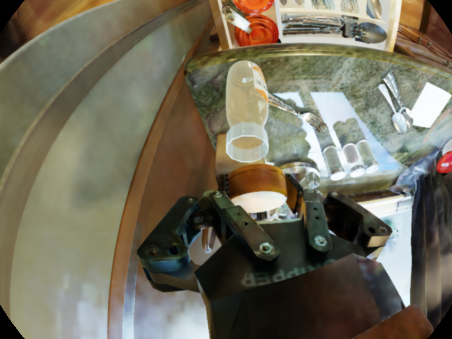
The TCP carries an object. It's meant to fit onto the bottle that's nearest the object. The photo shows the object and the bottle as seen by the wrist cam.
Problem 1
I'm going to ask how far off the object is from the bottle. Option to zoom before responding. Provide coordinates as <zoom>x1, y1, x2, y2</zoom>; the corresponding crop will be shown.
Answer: <zoom>190, 90, 340, 240</zoom>
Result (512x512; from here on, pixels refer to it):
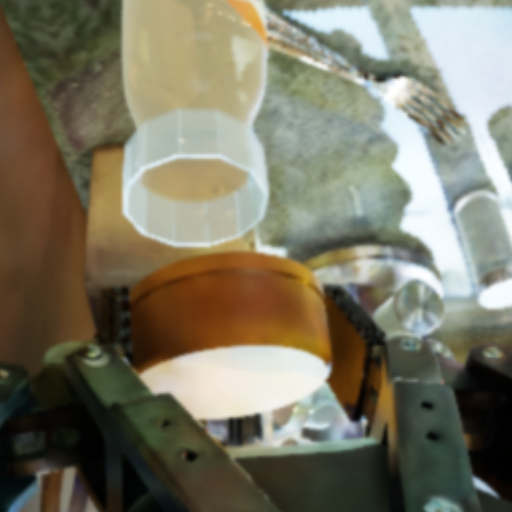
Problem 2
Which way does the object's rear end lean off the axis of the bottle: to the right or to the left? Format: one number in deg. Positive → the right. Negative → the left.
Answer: +3.0
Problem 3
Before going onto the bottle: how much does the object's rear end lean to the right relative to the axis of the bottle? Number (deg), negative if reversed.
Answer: +3.0
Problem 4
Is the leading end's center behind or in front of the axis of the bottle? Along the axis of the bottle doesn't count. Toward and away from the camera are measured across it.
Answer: in front
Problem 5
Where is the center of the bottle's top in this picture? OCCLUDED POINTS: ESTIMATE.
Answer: (194, 204)
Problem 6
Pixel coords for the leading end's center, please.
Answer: (223, 305)
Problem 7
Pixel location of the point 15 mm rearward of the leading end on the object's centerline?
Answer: (228, 356)
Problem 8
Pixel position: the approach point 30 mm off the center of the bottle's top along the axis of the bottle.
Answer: (197, 283)
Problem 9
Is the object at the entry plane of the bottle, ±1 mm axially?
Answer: no
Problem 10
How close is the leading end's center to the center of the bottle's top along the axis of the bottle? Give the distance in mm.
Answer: 43.8 mm
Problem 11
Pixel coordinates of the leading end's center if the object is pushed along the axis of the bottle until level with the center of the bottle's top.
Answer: (216, 181)
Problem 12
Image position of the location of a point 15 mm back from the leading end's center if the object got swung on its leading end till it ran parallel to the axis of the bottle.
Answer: (225, 356)
